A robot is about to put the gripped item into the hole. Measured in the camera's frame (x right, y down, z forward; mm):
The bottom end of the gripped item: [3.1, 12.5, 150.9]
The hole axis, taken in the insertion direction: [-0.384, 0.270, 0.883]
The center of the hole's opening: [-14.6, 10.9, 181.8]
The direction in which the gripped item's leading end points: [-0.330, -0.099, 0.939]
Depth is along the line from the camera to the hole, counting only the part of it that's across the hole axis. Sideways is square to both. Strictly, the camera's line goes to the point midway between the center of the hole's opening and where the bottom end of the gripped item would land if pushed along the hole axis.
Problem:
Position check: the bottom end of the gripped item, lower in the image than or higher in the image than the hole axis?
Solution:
lower

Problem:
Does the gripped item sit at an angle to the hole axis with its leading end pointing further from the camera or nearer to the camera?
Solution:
further

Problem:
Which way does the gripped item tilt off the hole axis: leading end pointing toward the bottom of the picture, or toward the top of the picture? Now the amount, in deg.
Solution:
up, 17.0°
